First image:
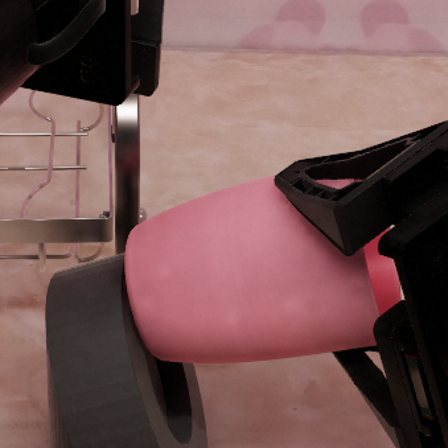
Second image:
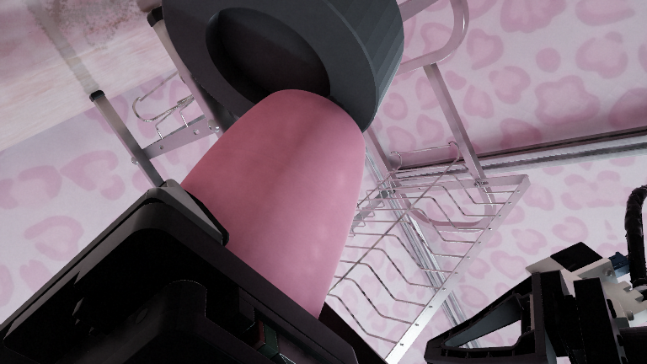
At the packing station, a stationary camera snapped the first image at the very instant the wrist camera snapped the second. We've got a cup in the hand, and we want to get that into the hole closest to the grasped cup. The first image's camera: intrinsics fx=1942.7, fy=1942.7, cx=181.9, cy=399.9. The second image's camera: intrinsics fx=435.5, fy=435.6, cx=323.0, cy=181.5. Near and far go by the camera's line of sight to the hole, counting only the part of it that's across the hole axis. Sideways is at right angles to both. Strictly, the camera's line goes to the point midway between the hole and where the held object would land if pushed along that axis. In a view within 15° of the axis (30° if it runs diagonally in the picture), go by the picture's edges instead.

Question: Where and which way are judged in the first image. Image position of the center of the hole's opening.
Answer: (167, 373)
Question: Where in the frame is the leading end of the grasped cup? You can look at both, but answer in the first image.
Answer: (145, 294)
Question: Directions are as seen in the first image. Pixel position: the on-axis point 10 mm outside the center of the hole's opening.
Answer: (189, 367)
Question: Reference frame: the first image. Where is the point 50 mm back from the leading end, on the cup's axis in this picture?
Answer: (258, 271)
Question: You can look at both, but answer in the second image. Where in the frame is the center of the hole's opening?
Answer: (266, 68)
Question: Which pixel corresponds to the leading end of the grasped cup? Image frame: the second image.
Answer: (313, 130)
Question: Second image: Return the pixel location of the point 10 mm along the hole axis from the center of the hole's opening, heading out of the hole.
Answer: (256, 83)
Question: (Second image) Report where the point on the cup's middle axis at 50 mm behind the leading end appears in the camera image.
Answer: (270, 208)
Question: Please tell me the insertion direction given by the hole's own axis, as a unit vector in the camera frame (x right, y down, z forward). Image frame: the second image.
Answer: [0.40, -0.79, 0.46]
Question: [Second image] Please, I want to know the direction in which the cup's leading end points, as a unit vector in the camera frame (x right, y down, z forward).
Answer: [0.38, -0.76, 0.53]
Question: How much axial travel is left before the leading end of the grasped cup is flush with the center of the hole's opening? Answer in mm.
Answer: 4 mm
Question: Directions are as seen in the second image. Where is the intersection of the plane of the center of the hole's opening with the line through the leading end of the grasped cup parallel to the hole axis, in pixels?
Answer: (316, 125)
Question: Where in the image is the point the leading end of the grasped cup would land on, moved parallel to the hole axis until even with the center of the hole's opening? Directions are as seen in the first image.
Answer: (137, 296)
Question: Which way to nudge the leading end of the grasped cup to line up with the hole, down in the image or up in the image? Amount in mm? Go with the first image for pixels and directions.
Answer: down, 35 mm
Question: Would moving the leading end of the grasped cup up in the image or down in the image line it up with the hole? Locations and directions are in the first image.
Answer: down
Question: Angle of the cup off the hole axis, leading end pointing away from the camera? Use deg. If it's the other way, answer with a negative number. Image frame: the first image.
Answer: +3
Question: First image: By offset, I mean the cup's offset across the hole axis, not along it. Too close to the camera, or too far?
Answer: Too close.
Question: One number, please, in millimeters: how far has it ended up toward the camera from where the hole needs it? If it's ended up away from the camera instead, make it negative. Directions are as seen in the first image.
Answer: +17 mm
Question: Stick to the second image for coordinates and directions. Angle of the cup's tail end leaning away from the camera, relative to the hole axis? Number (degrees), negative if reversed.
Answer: -5
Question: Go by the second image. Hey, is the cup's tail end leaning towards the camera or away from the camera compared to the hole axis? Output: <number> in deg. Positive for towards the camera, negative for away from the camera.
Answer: +5
